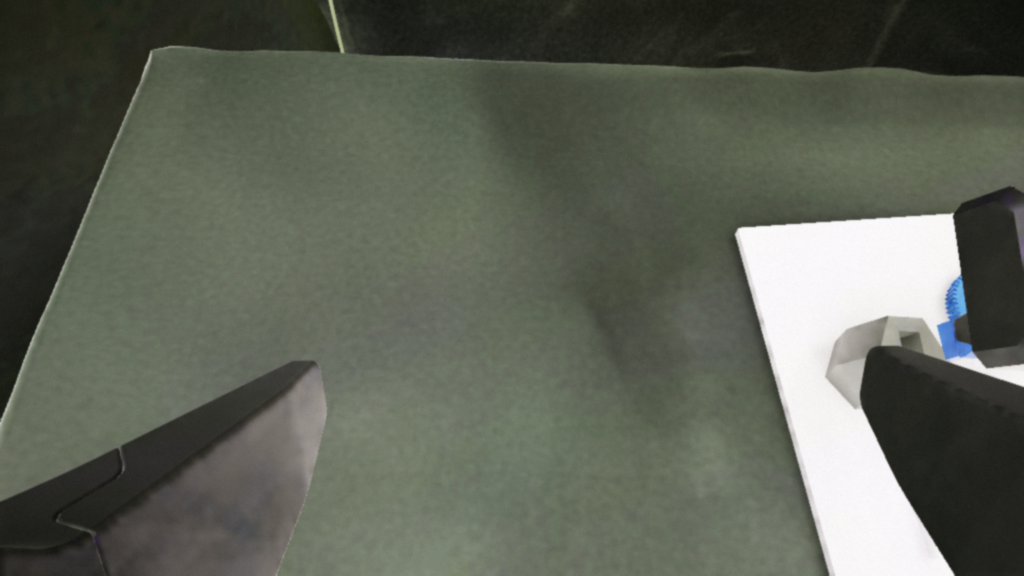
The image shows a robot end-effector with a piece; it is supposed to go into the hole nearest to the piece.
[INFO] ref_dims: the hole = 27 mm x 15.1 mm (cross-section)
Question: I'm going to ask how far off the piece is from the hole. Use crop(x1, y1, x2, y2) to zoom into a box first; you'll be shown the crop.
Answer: crop(870, 280, 980, 390)
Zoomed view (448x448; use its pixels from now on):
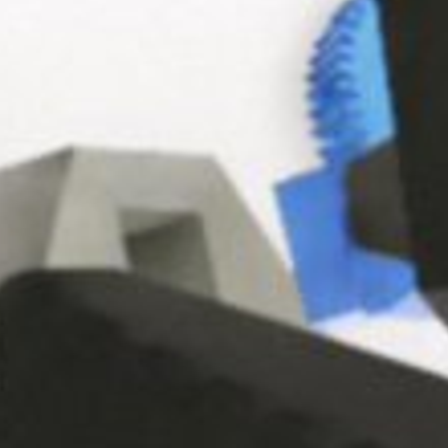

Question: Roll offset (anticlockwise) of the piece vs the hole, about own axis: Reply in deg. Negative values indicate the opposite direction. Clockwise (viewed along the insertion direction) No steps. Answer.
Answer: -2

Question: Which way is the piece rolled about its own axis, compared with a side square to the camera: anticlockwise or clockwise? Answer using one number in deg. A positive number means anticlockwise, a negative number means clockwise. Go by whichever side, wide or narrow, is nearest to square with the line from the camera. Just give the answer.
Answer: -17

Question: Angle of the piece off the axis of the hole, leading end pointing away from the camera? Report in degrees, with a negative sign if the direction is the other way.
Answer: -1

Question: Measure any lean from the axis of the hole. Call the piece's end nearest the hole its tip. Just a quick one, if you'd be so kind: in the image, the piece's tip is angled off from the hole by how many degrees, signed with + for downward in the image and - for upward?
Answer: +3°

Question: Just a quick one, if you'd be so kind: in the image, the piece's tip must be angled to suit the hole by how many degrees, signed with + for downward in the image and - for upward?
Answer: -3°

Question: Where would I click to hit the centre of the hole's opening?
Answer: (180, 308)

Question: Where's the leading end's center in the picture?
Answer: (308, 256)

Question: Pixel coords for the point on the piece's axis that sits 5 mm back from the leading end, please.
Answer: (343, 244)

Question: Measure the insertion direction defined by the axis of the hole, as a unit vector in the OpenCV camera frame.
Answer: [-0.33, 0.30, 0.90]

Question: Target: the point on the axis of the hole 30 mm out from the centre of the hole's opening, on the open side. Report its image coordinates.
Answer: (387, 257)

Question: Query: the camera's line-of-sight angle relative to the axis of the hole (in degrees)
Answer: 51

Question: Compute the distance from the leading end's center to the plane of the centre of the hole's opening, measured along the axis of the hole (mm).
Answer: 19.1

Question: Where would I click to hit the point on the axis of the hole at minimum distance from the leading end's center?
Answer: (309, 276)

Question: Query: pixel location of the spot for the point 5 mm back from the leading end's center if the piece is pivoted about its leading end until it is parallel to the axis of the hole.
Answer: (344, 247)
